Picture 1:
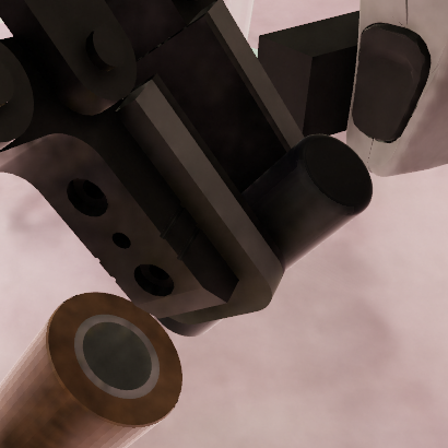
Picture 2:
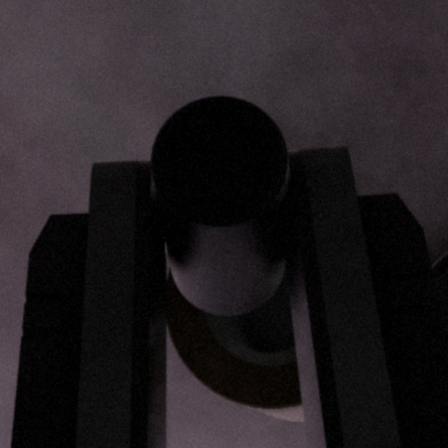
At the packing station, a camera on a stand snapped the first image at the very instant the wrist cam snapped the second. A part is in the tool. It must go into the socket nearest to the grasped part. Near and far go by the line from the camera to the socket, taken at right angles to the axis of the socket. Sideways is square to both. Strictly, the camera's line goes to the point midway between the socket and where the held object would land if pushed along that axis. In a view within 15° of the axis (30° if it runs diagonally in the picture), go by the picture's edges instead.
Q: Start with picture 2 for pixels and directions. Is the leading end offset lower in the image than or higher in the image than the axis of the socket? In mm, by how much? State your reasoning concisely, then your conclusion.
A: Leading end at (227, 259), socket at (269, 296)
Gap along the axis ≈ 21.4 mm
Pushed straight in, it lands at (252, 286)
Its miss has a component of 11.5 px toward the top of the picture
Scale that way ≈ 6.35 px/mm
Offset = 11.5 / 6.35 = 1.8 mm
So: 1.8 mm higher
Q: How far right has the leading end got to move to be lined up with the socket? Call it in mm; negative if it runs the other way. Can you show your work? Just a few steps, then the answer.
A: Leading end at (227, 259), socket at (269, 296)
Gap along the axis ≈ 21.4 mm
Pushed straight in, it lands at (252, 286)
Its miss has a component of 16.7 px left
Scale that way ≈ 6.38 px/mm
Offset = 16.7 / 6.38 = 2.6 mm
So: 2.6
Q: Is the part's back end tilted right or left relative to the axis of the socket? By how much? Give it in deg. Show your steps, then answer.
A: Leading end at (227, 259)
30 mm back along its center line: (222, 196)
If it were straight, that would be at (177, 207)
The difference has a component of 44.0 px right
At about 8.92 px/mm, that's 44.0 / 8.92 = 4.9 mm
Its back end leans asin(4.9 / 30) = 9° that way, so its leading end points left
So: 9° right
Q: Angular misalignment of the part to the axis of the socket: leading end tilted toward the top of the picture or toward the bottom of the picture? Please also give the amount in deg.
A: 2° down
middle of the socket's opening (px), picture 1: (117, 355)
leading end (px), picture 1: (181, 300)
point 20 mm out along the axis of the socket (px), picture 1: (166, 306)
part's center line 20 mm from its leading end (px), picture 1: (241, 251)
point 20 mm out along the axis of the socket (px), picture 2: (248, 273)
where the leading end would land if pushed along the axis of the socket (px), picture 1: (129, 352)
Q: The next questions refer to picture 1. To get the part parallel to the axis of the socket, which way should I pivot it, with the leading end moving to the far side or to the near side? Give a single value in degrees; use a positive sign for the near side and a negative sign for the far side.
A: 9
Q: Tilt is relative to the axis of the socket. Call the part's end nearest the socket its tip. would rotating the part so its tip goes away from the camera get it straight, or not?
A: no
